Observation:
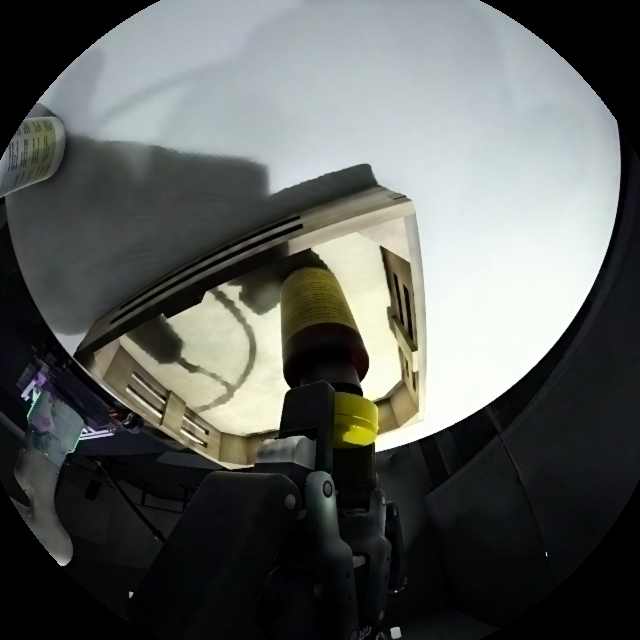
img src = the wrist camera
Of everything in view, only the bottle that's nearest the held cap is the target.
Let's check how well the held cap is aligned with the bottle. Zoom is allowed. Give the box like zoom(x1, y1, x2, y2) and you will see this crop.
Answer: zoom(270, 330, 420, 480)
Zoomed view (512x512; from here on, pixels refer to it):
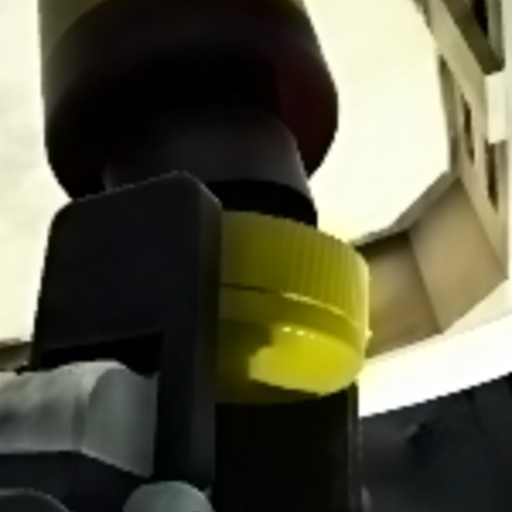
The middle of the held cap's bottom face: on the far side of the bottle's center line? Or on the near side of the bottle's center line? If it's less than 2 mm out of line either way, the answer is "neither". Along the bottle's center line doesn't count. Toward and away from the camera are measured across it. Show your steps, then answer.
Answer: Leading end at (227, 274), bottle at (217, 242)
Gap along the axis ≈ 9.0 mm
Pushed straight on, it lands at (216, 223)
Its miss has a component of 18.5 px to the near side
Scale that way ≈ 3.49 px/mm
Offset = 18.5 / 3.49 = 5.3 mm
=> near side
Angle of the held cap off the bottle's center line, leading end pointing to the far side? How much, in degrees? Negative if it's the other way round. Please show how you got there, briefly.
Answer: If it were straight, the held cap would be seen about 60° from end-on
It's seen about 66° from end-on
Its tail end leans 66 - 60 = 6° to the far side, so its leading end points to the near side
=> -6
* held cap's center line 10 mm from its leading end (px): (221, 338)
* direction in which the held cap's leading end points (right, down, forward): [0.12, -0.71, 0.69]
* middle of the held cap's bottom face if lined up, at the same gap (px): (228, 291)
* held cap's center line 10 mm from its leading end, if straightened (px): (240, 334)
